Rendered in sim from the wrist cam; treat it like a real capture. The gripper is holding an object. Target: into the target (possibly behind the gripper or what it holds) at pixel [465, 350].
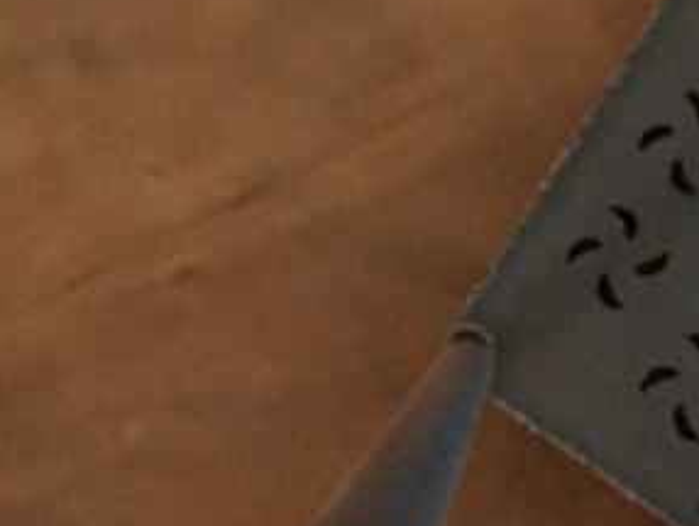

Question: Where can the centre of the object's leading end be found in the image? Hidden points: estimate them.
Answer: (469, 361)

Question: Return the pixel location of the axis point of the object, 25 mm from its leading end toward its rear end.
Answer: (462, 374)

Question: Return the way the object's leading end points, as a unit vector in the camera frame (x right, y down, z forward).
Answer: [0.02, -0.09, 1.00]

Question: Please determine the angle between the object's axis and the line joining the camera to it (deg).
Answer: 9

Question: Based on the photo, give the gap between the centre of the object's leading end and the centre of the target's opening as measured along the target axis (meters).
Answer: 0.0080

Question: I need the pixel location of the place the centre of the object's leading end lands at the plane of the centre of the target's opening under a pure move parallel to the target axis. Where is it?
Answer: (477, 363)

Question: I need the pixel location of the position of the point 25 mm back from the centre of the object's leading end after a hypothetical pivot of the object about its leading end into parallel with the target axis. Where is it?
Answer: (440, 353)

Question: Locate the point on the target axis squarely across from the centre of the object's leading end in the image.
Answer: (457, 347)

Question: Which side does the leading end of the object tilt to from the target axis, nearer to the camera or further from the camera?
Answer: further

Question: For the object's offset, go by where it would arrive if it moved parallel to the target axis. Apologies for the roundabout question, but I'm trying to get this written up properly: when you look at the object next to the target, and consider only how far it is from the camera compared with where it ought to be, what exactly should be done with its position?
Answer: Move it farther from the camera

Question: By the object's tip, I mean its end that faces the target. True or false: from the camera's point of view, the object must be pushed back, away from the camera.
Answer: True
